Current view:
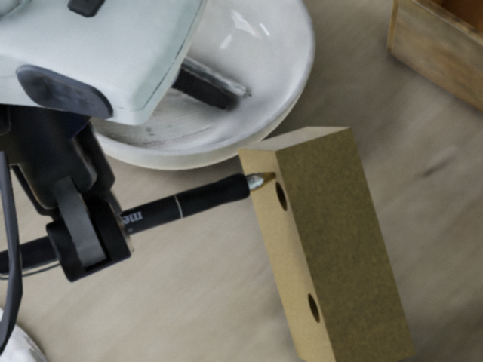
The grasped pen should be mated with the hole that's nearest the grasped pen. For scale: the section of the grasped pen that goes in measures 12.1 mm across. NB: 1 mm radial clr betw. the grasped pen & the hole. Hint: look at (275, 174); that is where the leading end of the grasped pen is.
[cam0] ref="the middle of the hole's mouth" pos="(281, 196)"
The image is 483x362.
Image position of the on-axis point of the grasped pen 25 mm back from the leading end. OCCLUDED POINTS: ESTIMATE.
(223, 191)
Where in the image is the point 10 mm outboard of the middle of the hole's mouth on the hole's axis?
(260, 202)
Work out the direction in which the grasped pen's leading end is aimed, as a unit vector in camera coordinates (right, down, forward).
[0.93, -0.30, 0.19]
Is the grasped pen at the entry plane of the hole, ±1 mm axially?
yes
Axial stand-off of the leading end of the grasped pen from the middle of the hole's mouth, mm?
0.2 mm
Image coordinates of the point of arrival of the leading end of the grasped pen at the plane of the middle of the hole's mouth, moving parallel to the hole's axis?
(275, 174)
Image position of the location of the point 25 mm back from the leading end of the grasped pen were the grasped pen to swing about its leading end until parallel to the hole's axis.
(223, 191)
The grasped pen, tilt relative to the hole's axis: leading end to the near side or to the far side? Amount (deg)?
1° to the near side
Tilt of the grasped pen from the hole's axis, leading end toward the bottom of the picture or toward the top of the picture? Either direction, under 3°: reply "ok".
ok
